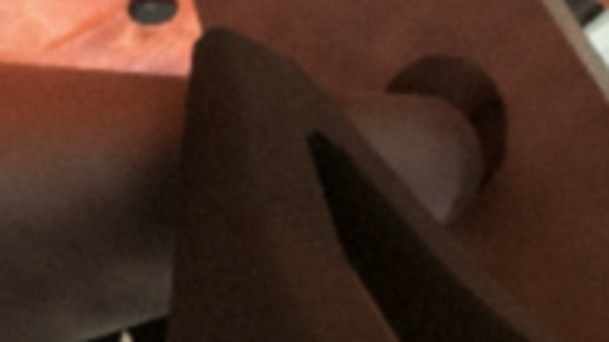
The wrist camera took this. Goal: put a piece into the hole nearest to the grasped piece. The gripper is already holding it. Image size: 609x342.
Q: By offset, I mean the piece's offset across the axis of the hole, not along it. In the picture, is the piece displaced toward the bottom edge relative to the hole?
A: Yes

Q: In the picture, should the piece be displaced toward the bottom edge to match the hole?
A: No

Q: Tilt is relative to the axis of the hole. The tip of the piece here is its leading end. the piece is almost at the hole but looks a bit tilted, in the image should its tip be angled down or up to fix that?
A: its tip should be angled down.

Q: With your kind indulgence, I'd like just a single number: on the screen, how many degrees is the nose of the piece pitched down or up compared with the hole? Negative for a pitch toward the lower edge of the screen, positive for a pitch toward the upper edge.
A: +9.0°

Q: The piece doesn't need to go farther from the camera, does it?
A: Yes, it does.

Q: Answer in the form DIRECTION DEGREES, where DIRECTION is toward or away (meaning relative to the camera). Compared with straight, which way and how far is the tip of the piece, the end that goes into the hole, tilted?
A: away 6.8
